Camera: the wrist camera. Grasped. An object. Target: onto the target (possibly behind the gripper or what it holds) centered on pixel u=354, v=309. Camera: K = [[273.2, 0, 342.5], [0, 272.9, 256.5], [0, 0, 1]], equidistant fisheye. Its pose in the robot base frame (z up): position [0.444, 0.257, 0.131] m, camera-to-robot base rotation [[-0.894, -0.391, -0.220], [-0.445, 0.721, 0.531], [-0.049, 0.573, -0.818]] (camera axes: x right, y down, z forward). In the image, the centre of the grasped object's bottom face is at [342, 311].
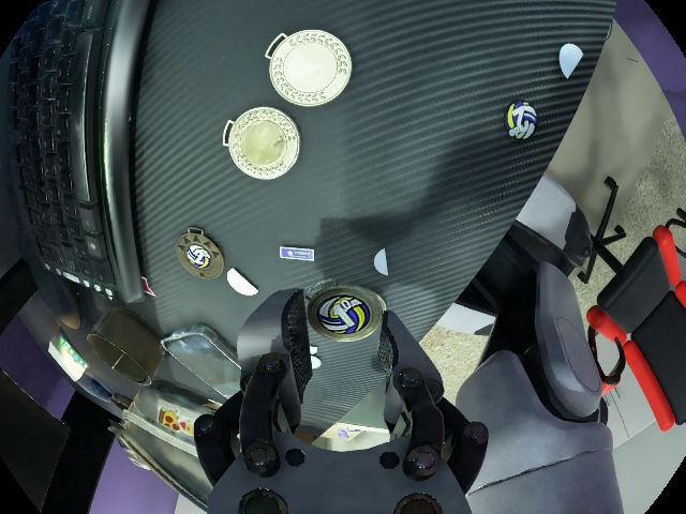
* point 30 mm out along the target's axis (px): [353, 345]
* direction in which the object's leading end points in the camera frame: [0.03, -0.50, 0.86]
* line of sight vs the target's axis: 46°
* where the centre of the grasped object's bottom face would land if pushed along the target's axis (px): [344, 274]

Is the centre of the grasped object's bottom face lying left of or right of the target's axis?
left

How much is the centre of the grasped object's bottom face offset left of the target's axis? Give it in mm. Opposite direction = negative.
7.2

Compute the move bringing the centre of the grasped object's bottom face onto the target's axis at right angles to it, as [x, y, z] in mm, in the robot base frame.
[-19.2, 23.5, 0.0]

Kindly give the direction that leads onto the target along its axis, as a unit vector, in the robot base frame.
[0.00, 0.00, -1.00]

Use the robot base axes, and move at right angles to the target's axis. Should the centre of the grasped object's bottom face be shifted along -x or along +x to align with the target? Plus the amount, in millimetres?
-x, 19.2 mm

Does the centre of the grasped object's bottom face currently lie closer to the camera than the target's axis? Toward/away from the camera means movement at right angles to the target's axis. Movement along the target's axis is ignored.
yes

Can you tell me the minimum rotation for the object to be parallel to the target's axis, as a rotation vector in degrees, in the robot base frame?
[-5, -1, 0]

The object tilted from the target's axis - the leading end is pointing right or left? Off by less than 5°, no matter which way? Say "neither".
neither

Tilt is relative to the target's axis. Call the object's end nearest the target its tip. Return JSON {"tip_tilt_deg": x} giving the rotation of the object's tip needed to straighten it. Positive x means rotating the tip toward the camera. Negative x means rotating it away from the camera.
{"tip_tilt_deg": 5}
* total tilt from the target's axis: 5°
